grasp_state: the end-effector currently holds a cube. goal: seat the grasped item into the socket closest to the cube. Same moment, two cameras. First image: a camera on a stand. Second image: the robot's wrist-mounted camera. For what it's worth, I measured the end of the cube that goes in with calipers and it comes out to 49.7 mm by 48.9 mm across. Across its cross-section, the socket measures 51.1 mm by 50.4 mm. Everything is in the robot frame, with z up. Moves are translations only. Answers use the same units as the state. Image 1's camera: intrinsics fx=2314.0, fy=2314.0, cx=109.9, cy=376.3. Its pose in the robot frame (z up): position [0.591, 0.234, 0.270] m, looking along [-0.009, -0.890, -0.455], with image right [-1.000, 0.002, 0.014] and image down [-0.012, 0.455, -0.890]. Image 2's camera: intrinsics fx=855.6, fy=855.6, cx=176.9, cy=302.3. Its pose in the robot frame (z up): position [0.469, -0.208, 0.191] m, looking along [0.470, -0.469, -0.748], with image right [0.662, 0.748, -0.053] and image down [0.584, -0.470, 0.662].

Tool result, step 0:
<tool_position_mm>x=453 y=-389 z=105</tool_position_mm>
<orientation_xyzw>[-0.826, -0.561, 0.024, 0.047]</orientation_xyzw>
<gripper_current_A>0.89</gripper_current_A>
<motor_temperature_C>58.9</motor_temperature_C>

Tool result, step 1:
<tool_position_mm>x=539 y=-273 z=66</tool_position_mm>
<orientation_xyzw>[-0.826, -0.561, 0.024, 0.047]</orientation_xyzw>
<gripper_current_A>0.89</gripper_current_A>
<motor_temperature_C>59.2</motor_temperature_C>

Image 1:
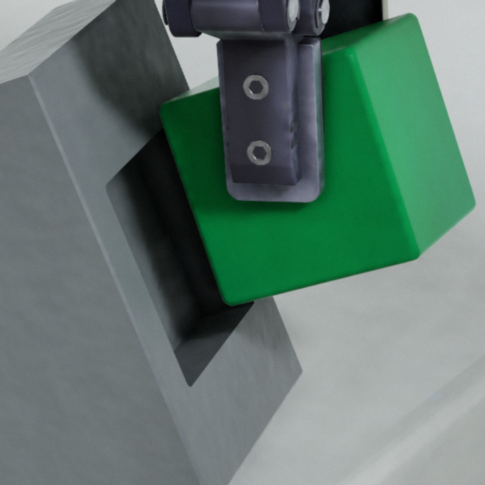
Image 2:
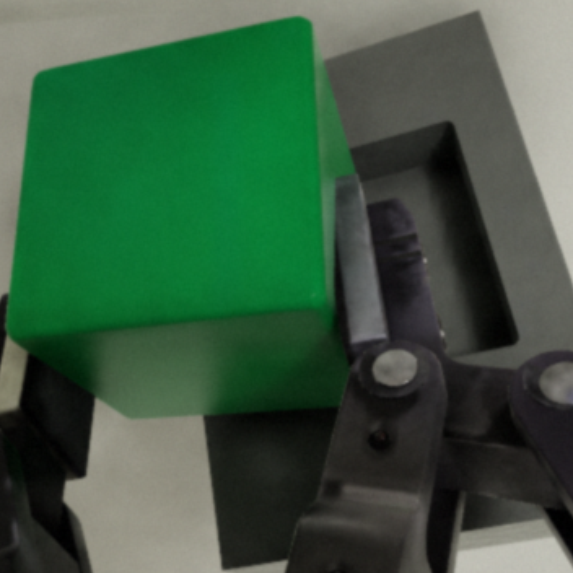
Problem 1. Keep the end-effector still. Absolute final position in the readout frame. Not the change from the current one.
x=539 y=-273 z=66
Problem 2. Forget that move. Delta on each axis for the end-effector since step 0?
x=86 y=116 z=-39
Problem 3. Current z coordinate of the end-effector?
66
